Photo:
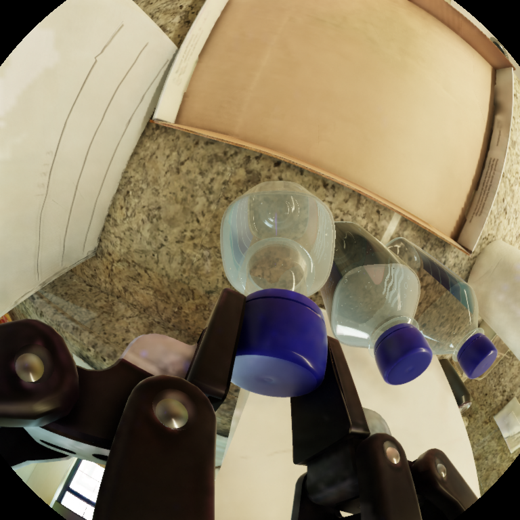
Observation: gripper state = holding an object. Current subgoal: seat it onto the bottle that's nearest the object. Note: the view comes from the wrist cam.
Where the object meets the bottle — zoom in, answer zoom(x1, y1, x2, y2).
zoom(190, 240, 370, 420)
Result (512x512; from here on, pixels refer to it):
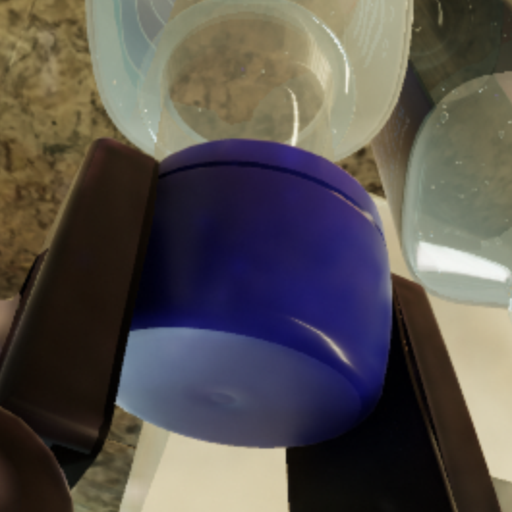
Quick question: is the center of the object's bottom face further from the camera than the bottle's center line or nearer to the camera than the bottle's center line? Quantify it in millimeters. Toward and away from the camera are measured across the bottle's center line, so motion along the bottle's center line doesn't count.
Further, 2 mm
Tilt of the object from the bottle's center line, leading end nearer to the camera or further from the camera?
Nearer
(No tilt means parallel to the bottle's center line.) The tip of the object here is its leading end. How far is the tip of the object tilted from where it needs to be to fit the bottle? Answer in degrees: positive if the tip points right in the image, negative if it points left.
+7°
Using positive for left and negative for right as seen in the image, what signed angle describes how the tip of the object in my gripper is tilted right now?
-7°
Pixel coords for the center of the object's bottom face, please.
x=256, y=227
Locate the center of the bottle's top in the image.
x=243, y=164
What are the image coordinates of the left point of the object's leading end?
x=134, y=211
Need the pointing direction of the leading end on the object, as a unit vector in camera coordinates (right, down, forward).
[0.20, -0.56, 0.80]
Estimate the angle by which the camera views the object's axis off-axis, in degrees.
50 degrees
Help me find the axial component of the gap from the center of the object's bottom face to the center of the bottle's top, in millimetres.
10 mm
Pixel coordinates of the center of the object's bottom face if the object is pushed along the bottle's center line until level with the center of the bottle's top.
x=257, y=179
